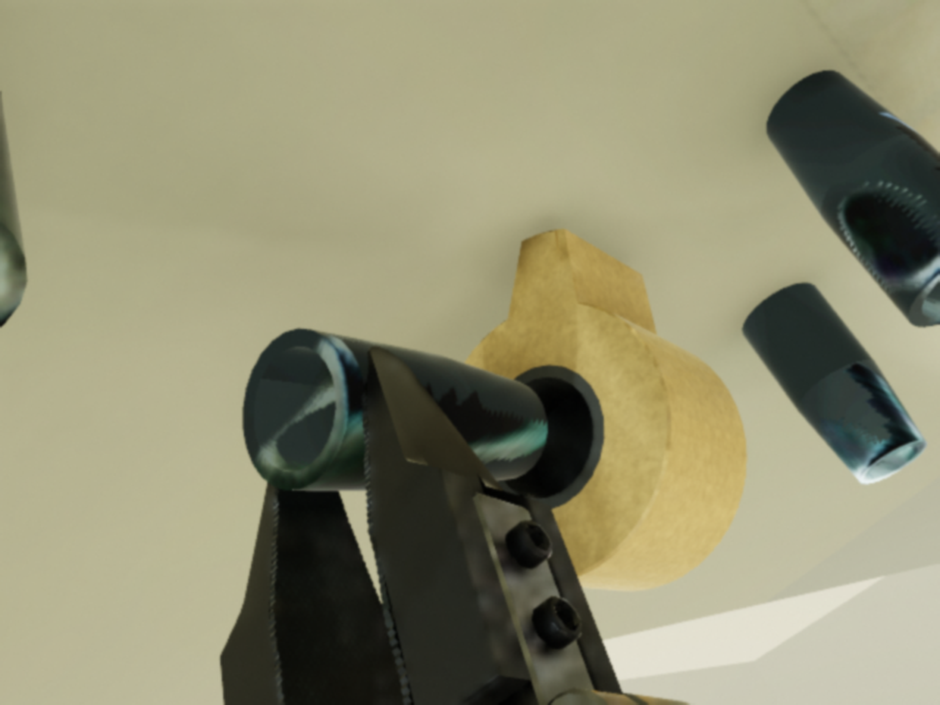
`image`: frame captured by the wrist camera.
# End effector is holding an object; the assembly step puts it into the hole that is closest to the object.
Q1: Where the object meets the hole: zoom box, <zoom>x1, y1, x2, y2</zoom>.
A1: <zoom>230, 165, 770, 705</zoom>
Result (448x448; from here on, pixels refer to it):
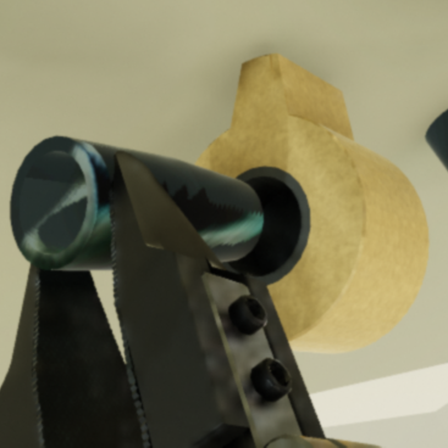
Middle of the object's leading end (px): (229, 219)
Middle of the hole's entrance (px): (257, 225)
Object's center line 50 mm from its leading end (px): (60, 203)
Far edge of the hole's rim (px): (220, 215)
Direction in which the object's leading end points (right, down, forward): [0.63, 0.12, 0.77]
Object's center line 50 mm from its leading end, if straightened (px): (60, 171)
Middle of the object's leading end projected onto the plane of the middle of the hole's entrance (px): (249, 225)
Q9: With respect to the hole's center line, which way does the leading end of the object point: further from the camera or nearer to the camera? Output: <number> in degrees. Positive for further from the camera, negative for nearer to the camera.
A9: 2
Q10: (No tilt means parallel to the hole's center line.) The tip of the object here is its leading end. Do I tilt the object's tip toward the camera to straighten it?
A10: Yes.
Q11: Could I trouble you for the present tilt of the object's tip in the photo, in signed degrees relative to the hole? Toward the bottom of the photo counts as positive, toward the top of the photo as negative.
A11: -6°
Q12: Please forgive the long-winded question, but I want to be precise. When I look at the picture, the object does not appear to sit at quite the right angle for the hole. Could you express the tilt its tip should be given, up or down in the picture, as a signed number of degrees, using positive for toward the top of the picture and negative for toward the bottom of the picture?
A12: -6°
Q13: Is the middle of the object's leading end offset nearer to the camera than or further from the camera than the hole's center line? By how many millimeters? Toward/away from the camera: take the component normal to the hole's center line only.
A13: Further, 2 mm
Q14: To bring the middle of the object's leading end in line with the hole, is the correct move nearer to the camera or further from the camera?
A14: Nearer
